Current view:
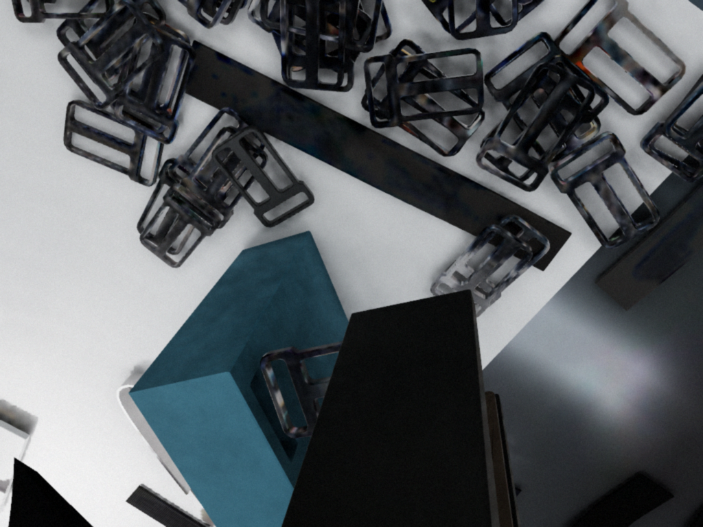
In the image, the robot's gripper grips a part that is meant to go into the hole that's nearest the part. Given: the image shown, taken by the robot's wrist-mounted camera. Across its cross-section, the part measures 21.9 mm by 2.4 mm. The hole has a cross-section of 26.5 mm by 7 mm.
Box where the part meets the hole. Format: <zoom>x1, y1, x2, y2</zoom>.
<zoom>140, 310, 350, 520</zoom>
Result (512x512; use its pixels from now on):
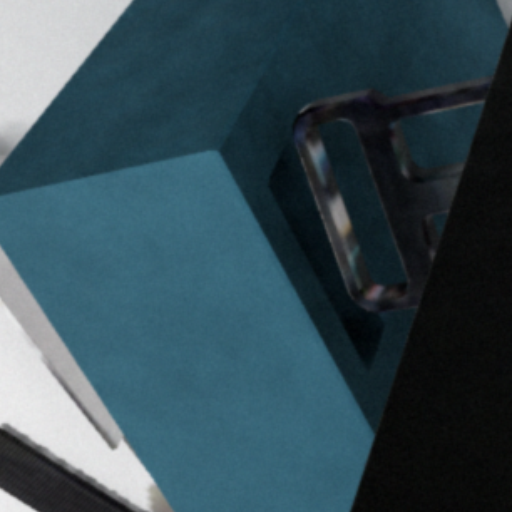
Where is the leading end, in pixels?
(324, 212)
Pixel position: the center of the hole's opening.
(329, 258)
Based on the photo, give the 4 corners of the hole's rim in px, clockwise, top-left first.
(288, 139), (385, 325), (369, 374), (266, 183)
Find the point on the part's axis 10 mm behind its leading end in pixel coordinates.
(416, 194)
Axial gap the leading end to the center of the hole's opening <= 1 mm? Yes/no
No
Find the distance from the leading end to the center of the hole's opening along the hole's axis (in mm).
6.1 mm
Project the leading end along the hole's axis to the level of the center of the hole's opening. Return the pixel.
(270, 223)
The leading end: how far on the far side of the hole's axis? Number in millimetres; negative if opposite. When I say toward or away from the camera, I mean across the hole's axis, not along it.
-11.1
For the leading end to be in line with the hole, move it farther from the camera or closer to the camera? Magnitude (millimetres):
Farther, 11.1 mm
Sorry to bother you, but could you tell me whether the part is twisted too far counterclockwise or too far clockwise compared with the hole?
Clockwise
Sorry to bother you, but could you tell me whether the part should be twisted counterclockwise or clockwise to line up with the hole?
Counterclockwise
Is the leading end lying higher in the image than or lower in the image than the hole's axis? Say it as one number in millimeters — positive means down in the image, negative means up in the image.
-4.5
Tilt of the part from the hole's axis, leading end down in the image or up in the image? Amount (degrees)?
0°
